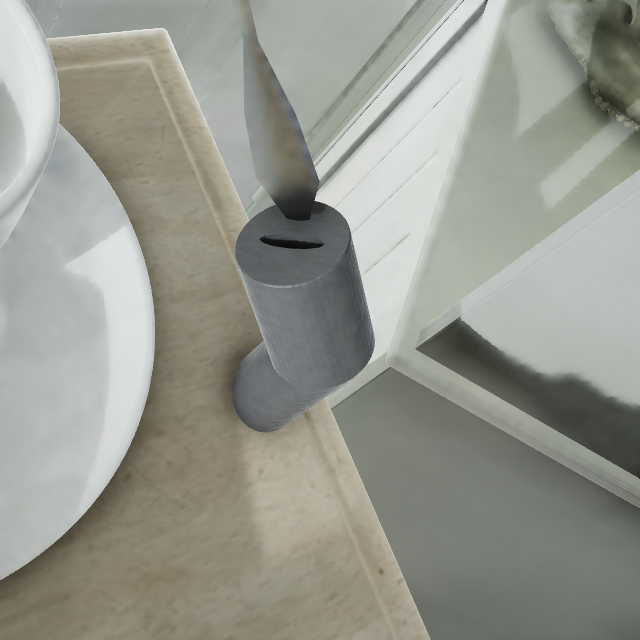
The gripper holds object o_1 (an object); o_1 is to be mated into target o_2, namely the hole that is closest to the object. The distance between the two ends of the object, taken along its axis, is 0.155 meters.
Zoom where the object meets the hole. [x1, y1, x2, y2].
[200, 10, 480, 290]
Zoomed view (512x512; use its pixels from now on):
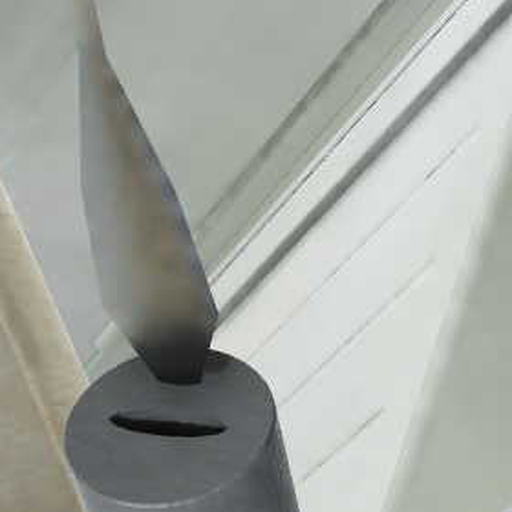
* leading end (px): (178, 381)
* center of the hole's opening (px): (168, 423)
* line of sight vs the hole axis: 45°
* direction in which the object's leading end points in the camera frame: [0.17, 0.62, 0.76]
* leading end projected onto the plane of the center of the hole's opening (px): (182, 395)
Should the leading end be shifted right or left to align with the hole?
left
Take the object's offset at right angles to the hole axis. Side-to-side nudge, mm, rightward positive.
-3.3 mm
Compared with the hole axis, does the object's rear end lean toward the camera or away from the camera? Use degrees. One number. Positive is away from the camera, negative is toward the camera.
0
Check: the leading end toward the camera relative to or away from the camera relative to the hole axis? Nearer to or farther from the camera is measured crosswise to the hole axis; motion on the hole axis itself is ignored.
away
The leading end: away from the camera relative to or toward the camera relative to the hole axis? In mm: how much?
away, 5.0 mm
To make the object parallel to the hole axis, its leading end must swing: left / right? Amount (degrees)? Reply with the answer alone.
right, 1°
